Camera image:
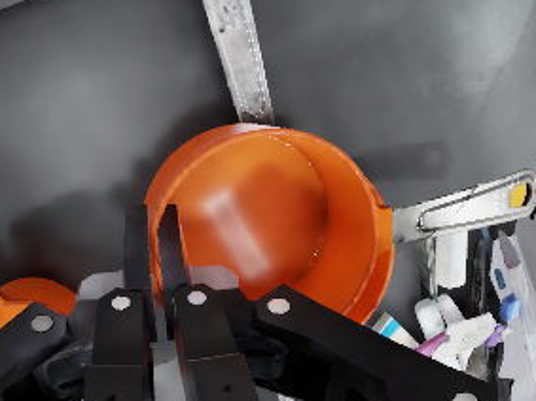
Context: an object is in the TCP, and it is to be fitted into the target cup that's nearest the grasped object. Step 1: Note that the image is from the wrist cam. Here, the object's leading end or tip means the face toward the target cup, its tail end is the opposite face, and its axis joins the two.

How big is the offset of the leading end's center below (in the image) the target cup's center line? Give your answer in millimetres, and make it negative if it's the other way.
-19.8
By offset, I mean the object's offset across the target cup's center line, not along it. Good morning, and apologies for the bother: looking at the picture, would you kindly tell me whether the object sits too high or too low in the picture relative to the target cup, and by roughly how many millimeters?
Too high, by 19.8 mm
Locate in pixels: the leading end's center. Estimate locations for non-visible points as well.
(240, 221)
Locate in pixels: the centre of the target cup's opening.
(291, 264)
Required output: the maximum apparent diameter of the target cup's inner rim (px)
219
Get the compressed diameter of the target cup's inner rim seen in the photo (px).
194
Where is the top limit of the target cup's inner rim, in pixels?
(292, 155)
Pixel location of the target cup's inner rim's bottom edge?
(289, 360)
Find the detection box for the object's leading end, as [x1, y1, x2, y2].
[142, 124, 330, 310]
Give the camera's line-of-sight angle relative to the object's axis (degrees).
22
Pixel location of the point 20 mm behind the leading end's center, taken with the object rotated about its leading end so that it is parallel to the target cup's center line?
(254, 235)
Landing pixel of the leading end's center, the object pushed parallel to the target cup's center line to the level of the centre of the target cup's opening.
(237, 218)
